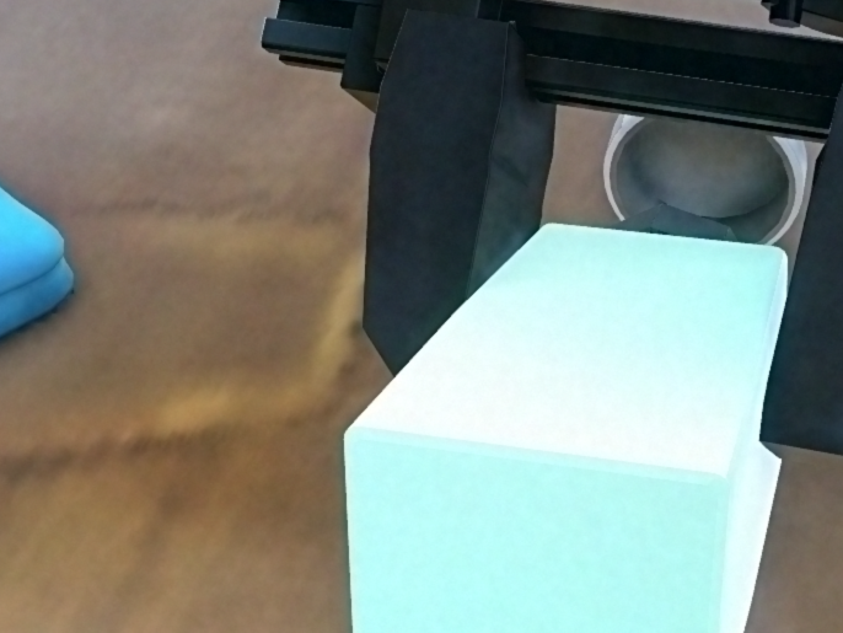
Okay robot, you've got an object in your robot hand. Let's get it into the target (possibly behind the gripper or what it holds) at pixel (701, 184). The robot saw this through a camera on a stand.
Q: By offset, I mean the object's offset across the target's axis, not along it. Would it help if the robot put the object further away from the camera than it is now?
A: Yes
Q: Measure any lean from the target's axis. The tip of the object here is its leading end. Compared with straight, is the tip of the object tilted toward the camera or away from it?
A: The tip is tilted 10° away from the camera.
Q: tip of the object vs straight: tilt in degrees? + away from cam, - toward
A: +10°
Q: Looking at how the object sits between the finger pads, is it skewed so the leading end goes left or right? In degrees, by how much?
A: 0°
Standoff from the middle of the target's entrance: 28.1 mm
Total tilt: 12°
